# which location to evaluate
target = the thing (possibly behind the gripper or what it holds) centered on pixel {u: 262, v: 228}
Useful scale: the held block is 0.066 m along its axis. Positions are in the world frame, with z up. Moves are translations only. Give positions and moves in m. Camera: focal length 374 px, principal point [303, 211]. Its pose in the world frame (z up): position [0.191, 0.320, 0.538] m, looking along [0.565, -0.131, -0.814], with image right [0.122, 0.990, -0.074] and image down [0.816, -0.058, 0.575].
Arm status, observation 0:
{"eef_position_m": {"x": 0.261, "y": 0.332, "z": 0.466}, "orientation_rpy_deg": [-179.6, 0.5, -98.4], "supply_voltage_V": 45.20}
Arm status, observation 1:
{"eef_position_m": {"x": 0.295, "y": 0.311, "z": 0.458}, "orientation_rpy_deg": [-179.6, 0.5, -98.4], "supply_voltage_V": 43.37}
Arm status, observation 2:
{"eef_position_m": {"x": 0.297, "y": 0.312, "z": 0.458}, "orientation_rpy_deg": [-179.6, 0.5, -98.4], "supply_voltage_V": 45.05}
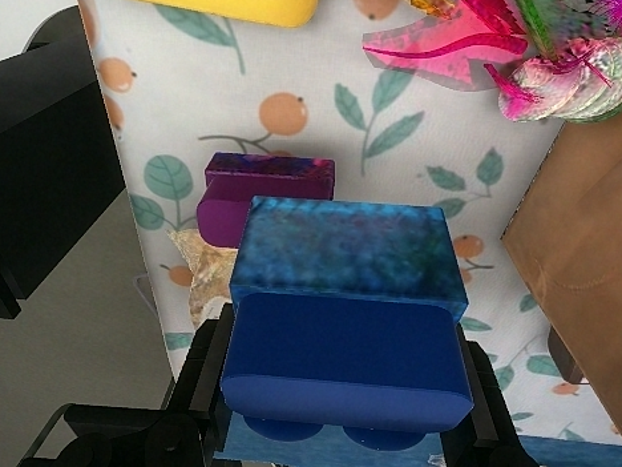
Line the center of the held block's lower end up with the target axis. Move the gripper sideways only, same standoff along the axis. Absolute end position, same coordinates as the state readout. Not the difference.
{"x": 0.297, "y": 0.278, "z": 0.458}
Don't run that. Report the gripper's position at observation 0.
{"x": 0.261, "y": 0.332, "z": 0.466}
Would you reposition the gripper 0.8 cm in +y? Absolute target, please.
{"x": 0.297, "y": 0.320, "z": 0.458}
